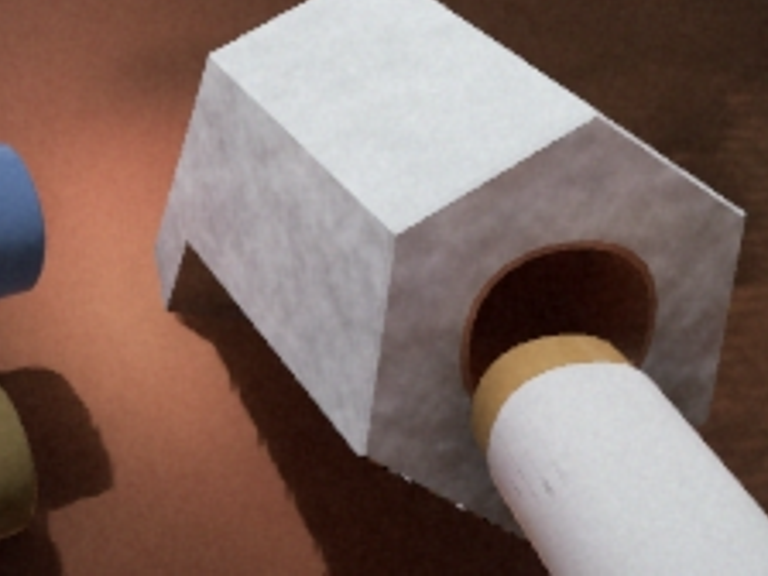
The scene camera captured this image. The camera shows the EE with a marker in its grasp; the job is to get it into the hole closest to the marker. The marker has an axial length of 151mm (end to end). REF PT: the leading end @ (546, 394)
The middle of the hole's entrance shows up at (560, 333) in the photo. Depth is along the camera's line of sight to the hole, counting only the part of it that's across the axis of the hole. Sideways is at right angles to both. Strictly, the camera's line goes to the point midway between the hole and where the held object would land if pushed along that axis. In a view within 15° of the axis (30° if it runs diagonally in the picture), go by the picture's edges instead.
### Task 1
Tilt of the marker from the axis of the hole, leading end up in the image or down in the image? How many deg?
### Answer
Up, 7 degrees
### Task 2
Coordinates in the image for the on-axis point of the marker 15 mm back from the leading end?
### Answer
(624, 502)
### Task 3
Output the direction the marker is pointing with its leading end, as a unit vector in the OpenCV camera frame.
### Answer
[-0.33, -0.35, 0.88]
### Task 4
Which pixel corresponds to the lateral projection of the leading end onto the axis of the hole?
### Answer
(571, 343)
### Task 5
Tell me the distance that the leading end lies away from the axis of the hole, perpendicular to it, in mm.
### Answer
4.9 mm
